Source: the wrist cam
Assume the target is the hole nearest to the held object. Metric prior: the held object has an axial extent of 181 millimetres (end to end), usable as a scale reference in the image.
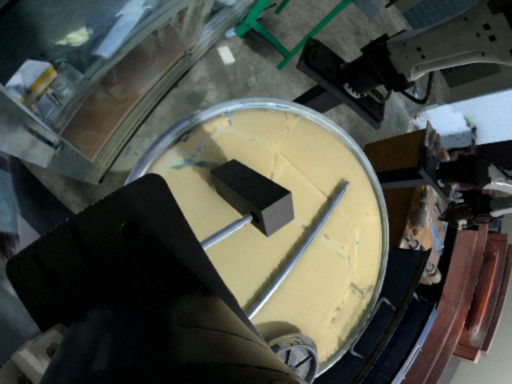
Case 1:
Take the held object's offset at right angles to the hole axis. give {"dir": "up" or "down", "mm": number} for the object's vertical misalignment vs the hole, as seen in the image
{"dir": "up", "mm": 2}

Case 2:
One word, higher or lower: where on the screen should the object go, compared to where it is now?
lower
